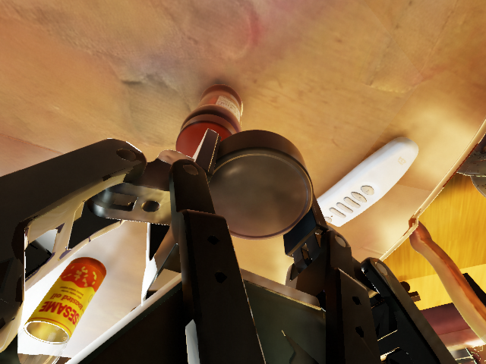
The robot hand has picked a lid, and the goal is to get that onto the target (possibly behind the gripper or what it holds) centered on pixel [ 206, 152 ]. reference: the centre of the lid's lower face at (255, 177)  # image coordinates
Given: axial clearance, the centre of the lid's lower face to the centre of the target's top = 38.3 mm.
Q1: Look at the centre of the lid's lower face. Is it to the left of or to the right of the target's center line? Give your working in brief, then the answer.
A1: Leading end at (255, 177), target at (206, 152)
Gap along the axis ≈ 38.3 mm
Pushed straight on, it lands at (252, 145)
Its miss has a component of 44.7 px right
Scale that way ≈ 1.58 px/mm
Offset = 44.7 / 1.58 = 28.3 mm
Answer: right

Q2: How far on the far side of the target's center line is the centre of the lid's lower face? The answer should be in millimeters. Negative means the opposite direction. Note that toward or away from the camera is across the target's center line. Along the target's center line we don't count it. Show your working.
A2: Leading end at (255, 177), target at (206, 152)
Gap along the axis ≈ 38.3 mm
Pushed straight on, it lands at (252, 145)
Its miss has a component of 13.6 px to the near side
Scale that way ≈ 1.43 px/mm
Offset = 13.6 / 1.43 = 9.5 mm
Answer: -9.5

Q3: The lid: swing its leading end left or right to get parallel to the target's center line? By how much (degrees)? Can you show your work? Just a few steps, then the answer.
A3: Leading end at (255, 177)
10 mm back along its center line: (255, 188)
If it were straight, that would be at (255, 188)
The difference has a component of 0.4 px left
At about 2.15 px/mm, that's 0.4 / 2.15 = 0.2 mm
Its rear end leans asin(0.2 / 10) = 1° that way, so its leading end points right
Answer: left, 1°
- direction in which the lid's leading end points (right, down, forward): [0.03, -0.55, 0.83]
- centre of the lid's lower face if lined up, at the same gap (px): (197, 186)
